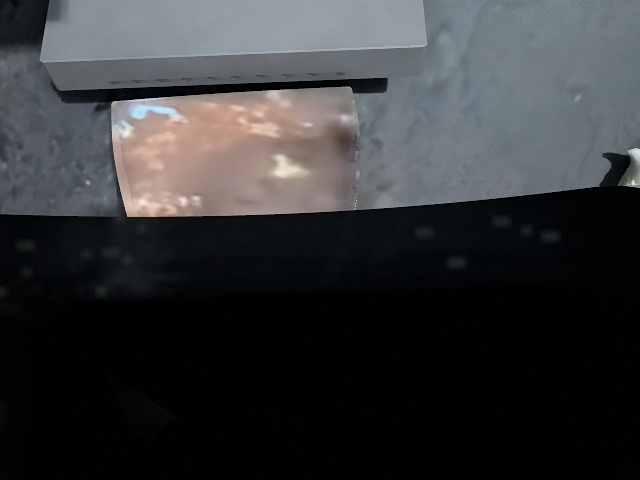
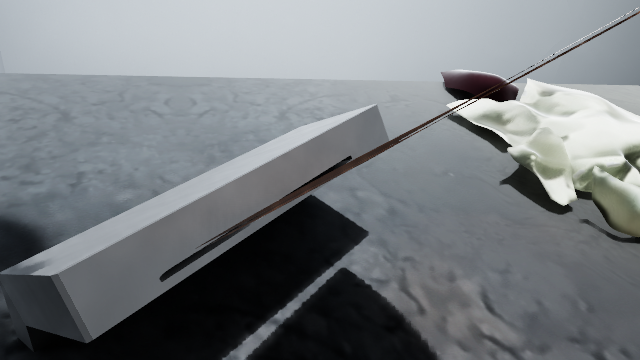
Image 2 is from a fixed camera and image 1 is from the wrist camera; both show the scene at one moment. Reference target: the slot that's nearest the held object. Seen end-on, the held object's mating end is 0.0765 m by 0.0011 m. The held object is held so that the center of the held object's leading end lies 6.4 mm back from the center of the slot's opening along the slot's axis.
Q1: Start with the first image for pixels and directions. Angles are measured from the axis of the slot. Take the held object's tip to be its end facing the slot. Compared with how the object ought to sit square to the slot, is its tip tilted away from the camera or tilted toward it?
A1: Away from the camera

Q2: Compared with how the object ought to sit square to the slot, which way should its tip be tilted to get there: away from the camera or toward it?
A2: Toward it

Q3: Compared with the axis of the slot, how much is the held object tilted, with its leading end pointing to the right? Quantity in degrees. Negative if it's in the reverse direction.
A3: -3

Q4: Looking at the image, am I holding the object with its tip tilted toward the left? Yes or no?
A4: Yes

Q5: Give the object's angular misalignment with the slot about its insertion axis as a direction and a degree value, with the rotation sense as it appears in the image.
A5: clockwise 5 deg

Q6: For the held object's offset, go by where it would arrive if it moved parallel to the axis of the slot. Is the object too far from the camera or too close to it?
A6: Too close to the camera, by 1.1 mm.

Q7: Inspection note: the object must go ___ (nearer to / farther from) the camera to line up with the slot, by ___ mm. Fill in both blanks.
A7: Farther from, 1.1 mm
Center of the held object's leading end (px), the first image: [233, 93]
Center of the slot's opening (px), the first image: [225, 78]
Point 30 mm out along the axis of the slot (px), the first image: [222, 158]
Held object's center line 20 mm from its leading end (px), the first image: [236, 137]
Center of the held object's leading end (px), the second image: [297, 196]
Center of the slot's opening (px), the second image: [275, 205]
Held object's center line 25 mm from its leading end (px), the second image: [364, 160]
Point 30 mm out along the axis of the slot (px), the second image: [359, 193]
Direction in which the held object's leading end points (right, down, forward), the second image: [-0.67, 0.37, 0.64]
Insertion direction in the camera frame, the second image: [-0.72, 0.13, 0.68]
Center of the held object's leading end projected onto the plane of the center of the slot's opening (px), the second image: [281, 199]
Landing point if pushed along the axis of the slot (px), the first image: [234, 76]
